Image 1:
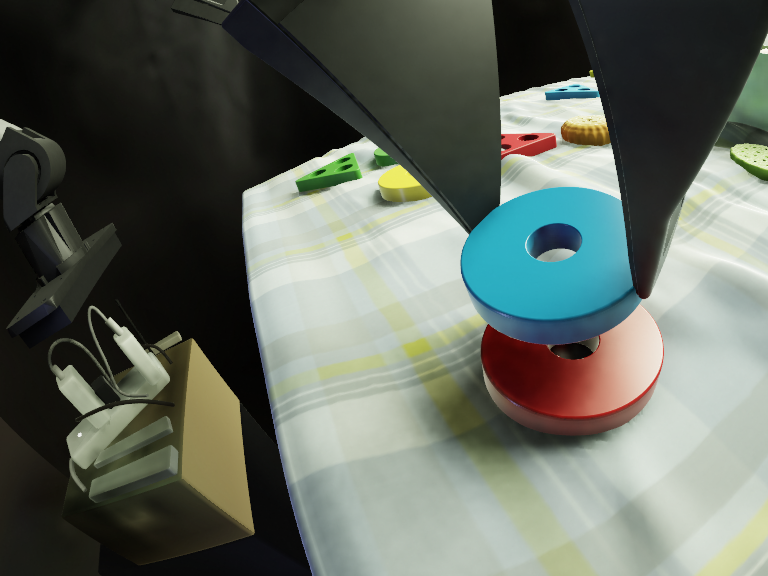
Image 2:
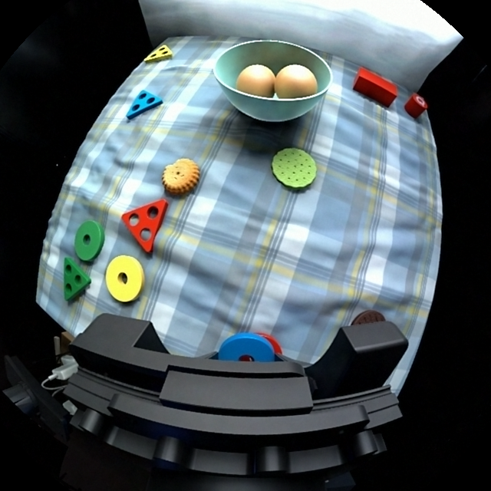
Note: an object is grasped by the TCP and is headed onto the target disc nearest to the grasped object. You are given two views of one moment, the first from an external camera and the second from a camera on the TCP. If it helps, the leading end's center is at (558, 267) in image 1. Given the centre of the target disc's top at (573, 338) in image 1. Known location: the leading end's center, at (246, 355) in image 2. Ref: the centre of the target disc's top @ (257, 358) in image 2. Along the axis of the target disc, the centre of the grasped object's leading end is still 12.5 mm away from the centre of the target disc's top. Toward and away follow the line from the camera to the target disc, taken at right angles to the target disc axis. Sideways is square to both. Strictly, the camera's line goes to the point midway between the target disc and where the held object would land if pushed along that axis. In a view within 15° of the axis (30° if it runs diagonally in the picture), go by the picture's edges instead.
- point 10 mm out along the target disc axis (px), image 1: (574, 306)
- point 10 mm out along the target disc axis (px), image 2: (257, 363)
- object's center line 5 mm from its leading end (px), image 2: (246, 359)
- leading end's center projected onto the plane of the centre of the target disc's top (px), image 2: (246, 350)
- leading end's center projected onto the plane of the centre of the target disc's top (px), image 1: (558, 307)
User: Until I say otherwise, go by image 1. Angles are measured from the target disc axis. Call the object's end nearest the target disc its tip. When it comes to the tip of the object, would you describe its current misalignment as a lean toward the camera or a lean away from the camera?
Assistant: Away
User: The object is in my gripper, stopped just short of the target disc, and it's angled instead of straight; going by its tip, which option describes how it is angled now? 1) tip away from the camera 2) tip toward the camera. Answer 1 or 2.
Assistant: 1
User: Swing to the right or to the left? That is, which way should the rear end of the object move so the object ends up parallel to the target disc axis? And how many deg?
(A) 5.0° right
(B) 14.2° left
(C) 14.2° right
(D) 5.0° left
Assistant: A
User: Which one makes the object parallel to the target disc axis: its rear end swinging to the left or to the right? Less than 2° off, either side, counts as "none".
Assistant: right
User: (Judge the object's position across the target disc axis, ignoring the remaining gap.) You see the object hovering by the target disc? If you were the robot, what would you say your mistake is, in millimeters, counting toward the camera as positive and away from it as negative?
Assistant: -11 mm
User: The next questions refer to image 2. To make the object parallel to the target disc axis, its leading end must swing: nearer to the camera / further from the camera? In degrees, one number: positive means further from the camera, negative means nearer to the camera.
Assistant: +10.8
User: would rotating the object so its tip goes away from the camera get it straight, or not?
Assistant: yes
